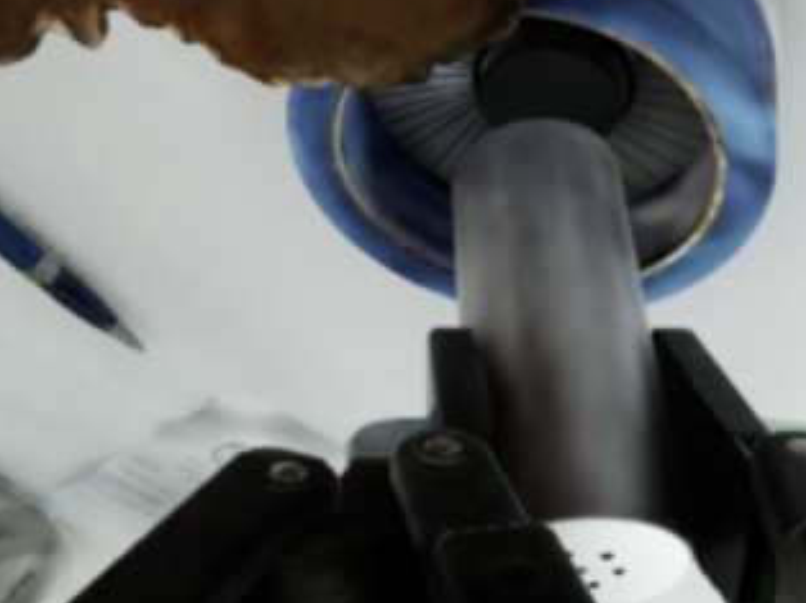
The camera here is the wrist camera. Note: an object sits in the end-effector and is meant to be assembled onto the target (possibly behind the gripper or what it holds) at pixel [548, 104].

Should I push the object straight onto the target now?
Not yet. Tilt the object's rear end 12 degrees left and 3 degrees away from the camera, pivoting on its leading end. Move the object 1.5 mm towards the camera. Then push it straight on.

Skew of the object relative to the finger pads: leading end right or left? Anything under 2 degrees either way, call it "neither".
neither

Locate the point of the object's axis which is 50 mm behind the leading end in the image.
(560, 402)

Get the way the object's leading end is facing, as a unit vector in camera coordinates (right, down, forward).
[0.00, -0.76, 0.64]

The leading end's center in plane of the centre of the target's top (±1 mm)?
No

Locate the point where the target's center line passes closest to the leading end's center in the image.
(534, 176)

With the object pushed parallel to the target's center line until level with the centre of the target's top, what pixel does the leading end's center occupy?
(548, 110)

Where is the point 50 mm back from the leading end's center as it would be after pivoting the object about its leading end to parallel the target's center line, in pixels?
(492, 404)
